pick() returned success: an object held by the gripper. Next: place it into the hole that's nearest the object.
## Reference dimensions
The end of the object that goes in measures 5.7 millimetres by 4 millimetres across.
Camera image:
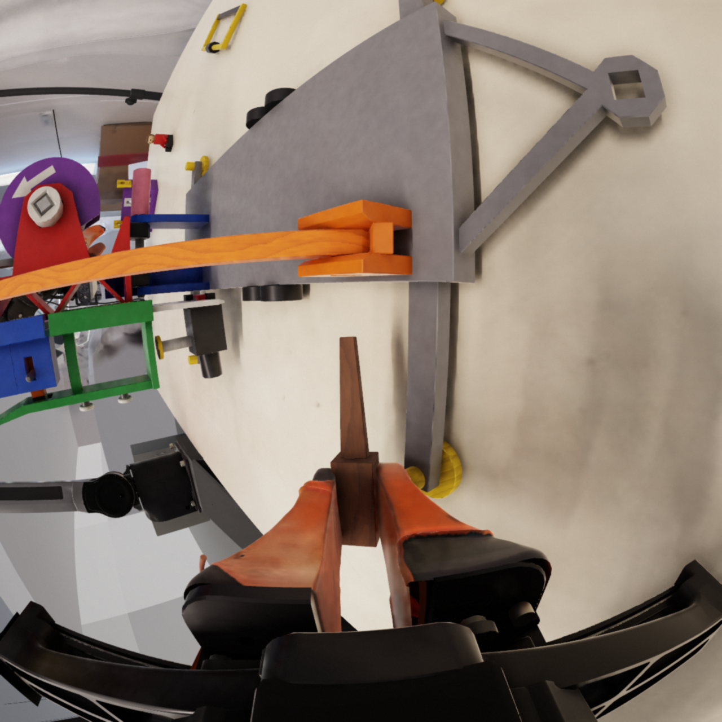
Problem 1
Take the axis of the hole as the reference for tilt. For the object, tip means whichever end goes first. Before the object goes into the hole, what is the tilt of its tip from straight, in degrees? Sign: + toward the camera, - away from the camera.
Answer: -10°

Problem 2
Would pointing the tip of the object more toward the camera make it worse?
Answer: No
